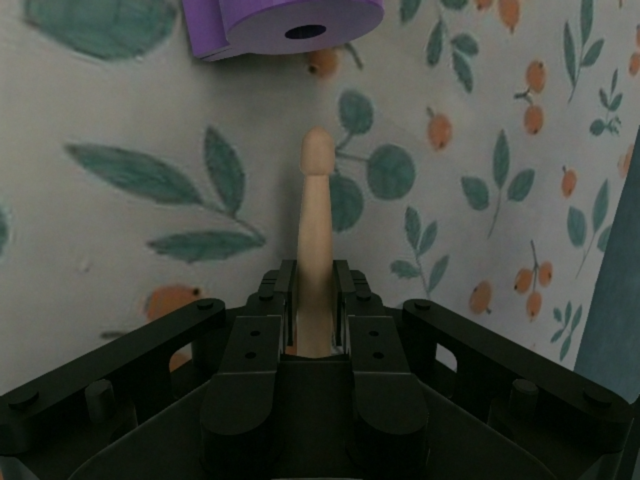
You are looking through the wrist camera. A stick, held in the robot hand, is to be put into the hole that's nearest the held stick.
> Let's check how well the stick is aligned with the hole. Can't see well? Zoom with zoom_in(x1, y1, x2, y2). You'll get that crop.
zoom_in(150, 0, 440, 290)
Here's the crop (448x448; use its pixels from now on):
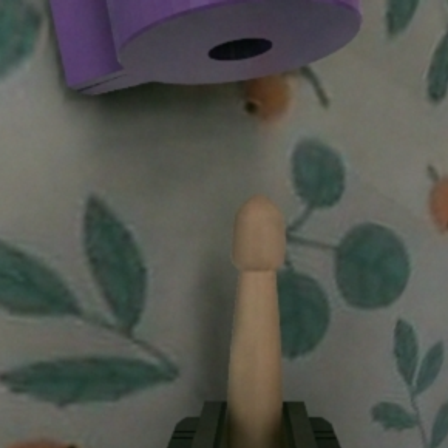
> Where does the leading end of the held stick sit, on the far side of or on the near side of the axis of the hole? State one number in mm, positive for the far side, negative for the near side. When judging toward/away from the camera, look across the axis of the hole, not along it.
5
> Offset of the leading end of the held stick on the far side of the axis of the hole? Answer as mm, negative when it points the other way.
5
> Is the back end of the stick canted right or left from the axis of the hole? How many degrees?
left, 8°
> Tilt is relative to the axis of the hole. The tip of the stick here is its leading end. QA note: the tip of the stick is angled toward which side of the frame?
Right
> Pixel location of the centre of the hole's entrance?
[240, 50]
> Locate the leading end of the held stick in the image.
[259, 194]
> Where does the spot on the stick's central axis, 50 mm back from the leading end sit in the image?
[258, 384]
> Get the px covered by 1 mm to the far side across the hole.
1.3
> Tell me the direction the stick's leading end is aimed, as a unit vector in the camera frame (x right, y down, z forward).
[0.01, -0.97, -0.26]
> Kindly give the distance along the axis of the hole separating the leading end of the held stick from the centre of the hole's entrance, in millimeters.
32 mm
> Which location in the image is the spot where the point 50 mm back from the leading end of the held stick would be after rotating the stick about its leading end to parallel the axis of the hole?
[284, 382]
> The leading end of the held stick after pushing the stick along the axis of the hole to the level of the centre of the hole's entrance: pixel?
[240, 56]
